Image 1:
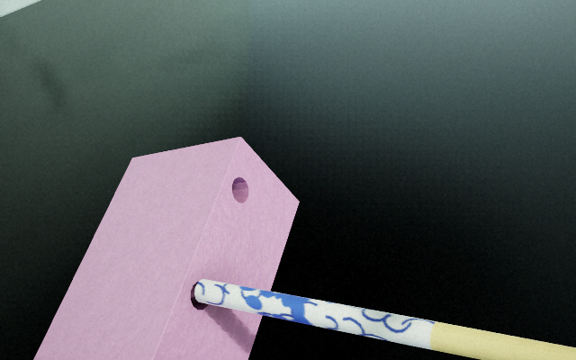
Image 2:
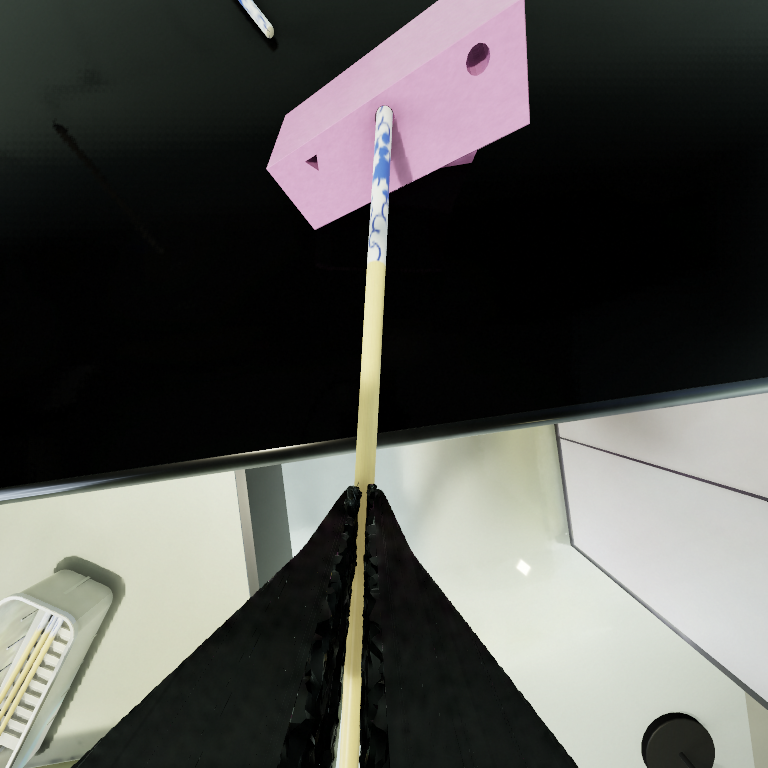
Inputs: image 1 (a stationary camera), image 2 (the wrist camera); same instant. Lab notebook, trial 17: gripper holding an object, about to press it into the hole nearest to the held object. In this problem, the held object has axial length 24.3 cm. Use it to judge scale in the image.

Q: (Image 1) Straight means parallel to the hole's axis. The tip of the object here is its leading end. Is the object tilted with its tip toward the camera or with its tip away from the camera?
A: It's tilted 6° with its tip toward the camera.
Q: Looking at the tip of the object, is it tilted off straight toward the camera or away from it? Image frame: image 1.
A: Toward
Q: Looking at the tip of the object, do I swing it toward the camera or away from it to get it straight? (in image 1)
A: Away
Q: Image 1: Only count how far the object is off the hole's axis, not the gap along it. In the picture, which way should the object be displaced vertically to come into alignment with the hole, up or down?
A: Down
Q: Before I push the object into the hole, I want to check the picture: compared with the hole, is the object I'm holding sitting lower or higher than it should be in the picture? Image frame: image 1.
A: higher
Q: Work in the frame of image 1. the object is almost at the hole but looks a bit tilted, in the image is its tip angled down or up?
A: its tip is angled up.
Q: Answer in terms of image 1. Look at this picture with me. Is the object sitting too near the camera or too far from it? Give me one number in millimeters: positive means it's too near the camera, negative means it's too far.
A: +0.9 mm
